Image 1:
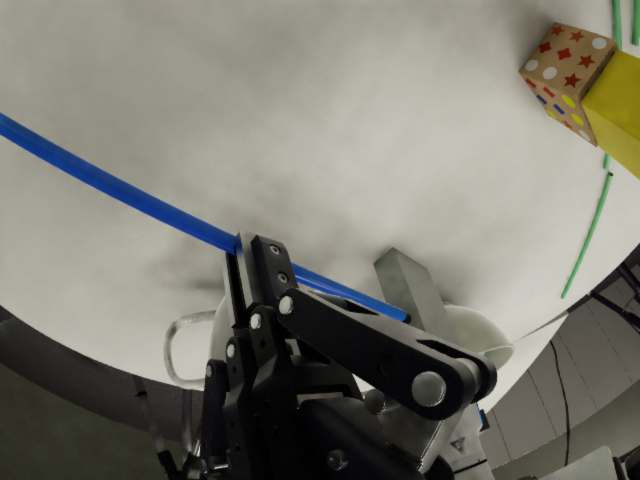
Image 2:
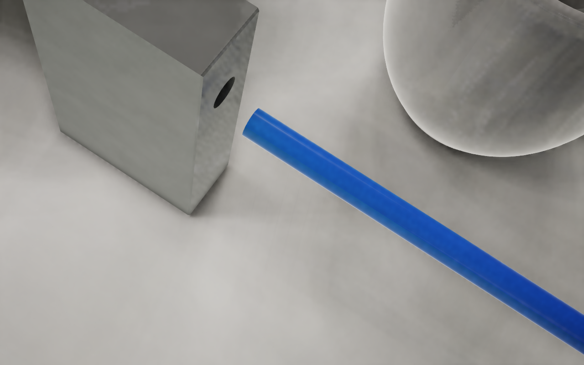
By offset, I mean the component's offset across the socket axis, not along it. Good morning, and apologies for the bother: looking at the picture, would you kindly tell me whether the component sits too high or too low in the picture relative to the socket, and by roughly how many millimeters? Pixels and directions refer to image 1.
Too high, by 2 mm
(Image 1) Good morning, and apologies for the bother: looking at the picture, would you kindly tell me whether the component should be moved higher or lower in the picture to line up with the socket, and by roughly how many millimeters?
Lower, by 2 mm
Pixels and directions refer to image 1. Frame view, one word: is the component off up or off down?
up
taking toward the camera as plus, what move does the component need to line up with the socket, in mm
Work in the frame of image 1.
-4 mm
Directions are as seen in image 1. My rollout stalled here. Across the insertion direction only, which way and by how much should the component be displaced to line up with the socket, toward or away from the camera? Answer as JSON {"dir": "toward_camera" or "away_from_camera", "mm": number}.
{"dir": "away_from_camera", "mm": 4}
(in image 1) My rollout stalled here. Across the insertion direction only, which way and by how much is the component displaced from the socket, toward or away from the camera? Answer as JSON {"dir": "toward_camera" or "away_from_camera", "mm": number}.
{"dir": "toward_camera", "mm": 4}
